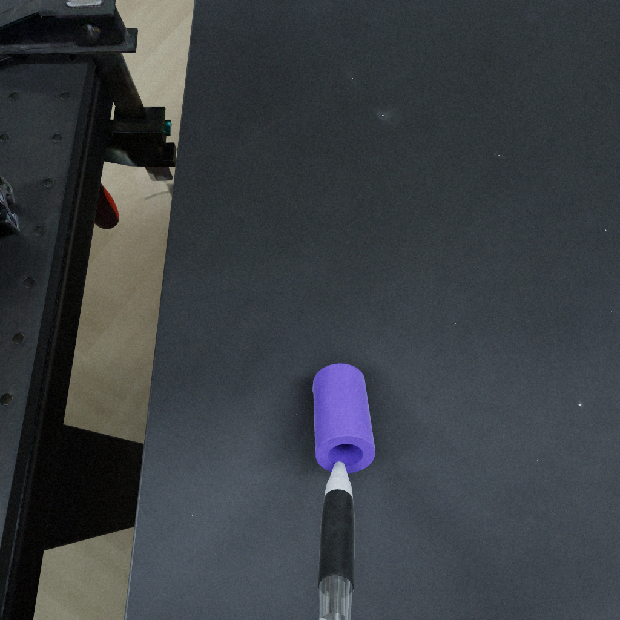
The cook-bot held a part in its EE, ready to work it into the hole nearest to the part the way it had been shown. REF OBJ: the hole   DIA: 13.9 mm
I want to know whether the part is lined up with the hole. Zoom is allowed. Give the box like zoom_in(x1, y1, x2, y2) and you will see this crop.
zoom_in(250, 390, 420, 560)
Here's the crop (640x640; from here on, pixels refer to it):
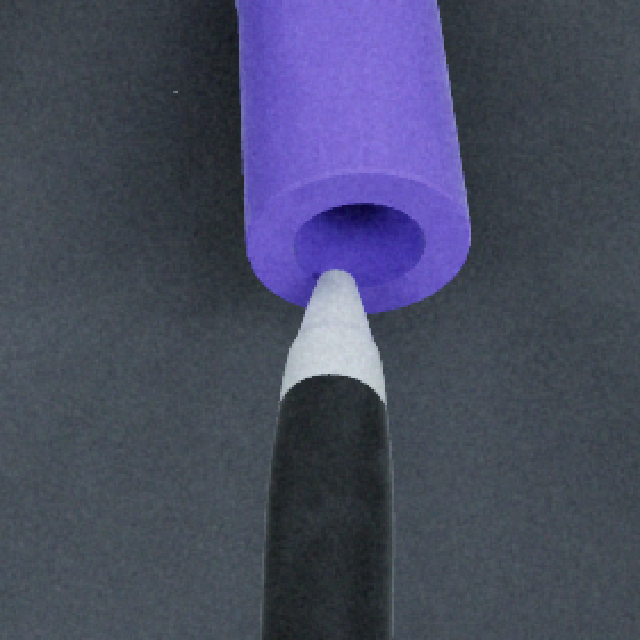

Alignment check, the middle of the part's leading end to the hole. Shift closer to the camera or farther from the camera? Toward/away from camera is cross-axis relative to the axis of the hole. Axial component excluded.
closer

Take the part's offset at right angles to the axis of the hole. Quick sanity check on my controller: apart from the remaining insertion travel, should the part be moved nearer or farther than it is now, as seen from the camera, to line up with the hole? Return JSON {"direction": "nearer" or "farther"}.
{"direction": "nearer"}

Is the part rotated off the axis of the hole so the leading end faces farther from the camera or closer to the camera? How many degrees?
12° farther

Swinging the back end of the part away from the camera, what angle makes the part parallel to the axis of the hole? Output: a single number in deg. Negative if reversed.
12

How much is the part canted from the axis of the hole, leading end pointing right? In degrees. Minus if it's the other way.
4

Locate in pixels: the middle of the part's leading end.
[336, 282]

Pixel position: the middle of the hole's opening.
[358, 246]

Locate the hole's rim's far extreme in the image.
[362, 287]

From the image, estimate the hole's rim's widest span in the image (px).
133

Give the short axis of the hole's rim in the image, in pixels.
84

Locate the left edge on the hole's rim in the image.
[292, 251]

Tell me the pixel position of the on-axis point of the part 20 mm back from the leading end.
[332, 426]

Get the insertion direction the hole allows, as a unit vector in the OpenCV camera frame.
[-0.02, -0.59, 0.81]

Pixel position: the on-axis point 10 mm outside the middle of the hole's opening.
[366, 328]

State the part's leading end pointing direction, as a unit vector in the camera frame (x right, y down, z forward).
[0.07, -0.41, 0.91]

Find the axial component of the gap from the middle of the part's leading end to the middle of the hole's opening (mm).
1.3

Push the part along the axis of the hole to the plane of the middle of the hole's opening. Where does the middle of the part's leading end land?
[335, 271]

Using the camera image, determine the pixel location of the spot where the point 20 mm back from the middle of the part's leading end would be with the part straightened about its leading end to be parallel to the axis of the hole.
[350, 455]

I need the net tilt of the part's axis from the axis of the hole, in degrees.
13
